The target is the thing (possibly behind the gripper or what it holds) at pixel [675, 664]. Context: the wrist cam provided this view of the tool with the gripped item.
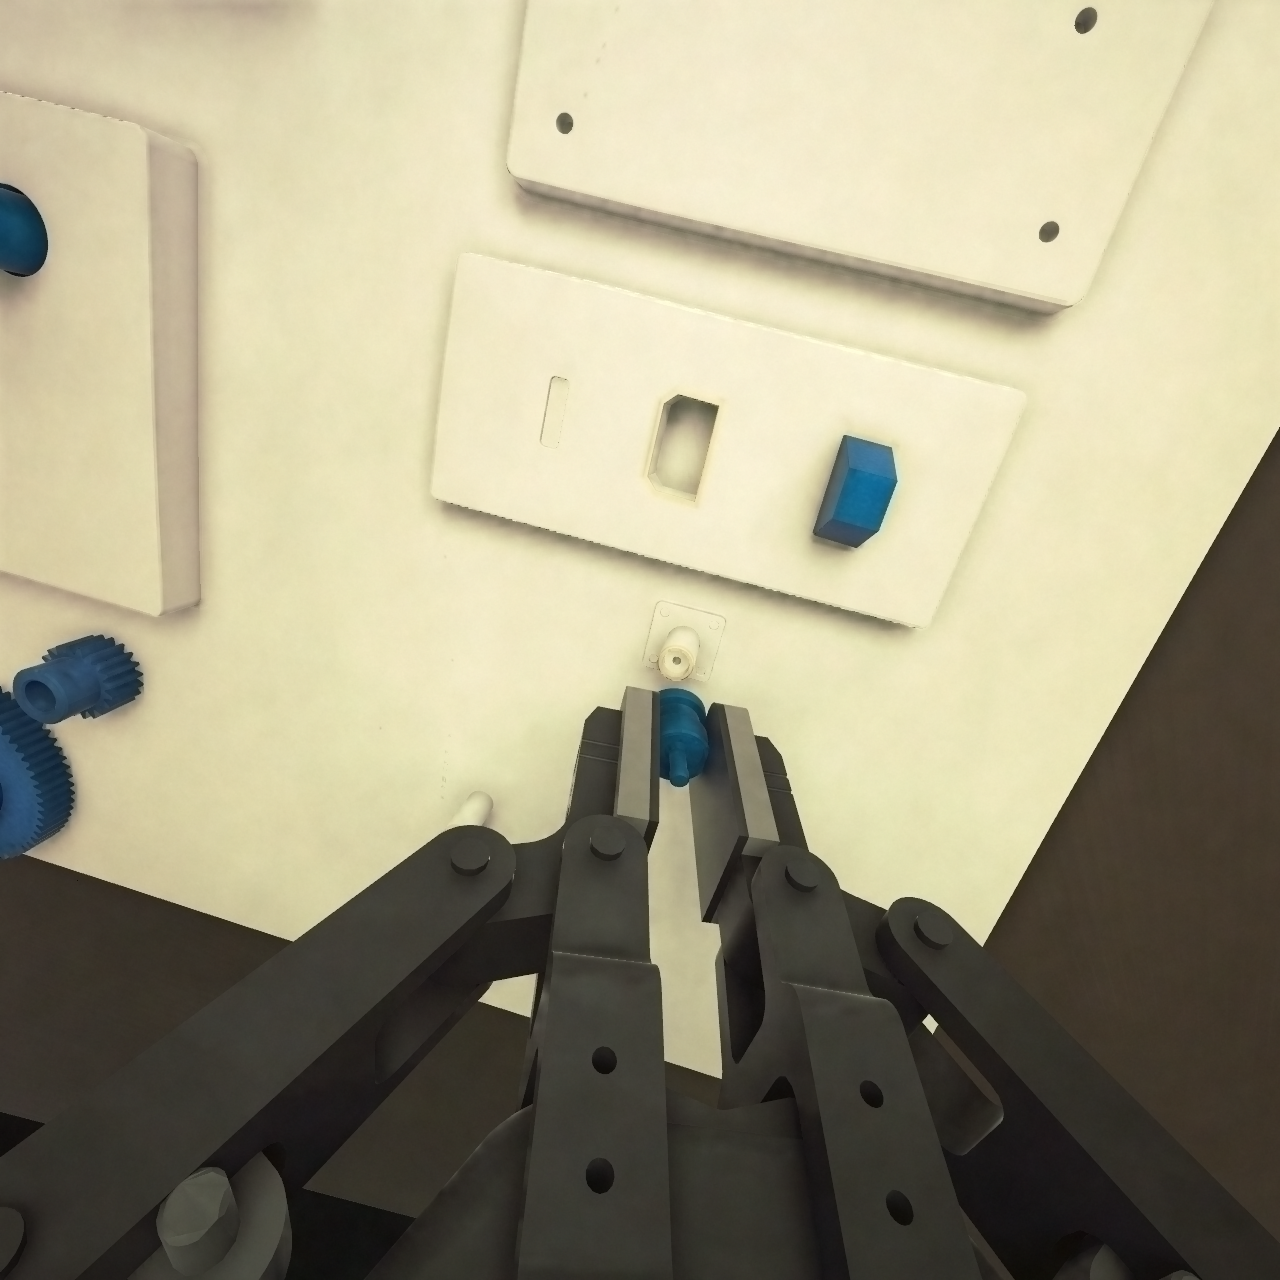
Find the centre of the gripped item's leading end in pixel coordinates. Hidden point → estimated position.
(673, 712)

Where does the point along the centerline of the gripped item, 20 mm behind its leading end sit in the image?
(678, 774)

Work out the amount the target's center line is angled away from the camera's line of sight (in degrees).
22°

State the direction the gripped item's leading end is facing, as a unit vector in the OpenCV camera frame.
[0.00, -0.50, 0.86]

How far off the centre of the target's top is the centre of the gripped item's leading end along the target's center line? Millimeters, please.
4.4 mm

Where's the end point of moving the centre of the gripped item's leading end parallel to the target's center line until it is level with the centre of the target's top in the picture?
(675, 703)

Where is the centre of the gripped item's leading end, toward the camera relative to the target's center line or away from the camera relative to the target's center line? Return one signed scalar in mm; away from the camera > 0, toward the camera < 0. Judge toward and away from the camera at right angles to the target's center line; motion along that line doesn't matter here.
9.4

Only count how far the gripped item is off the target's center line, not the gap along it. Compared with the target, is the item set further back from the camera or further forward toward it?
Further back

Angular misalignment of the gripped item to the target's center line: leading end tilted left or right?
Left

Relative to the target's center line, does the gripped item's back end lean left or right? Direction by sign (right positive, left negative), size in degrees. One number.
11

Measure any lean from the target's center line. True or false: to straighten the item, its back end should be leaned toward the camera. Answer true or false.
true
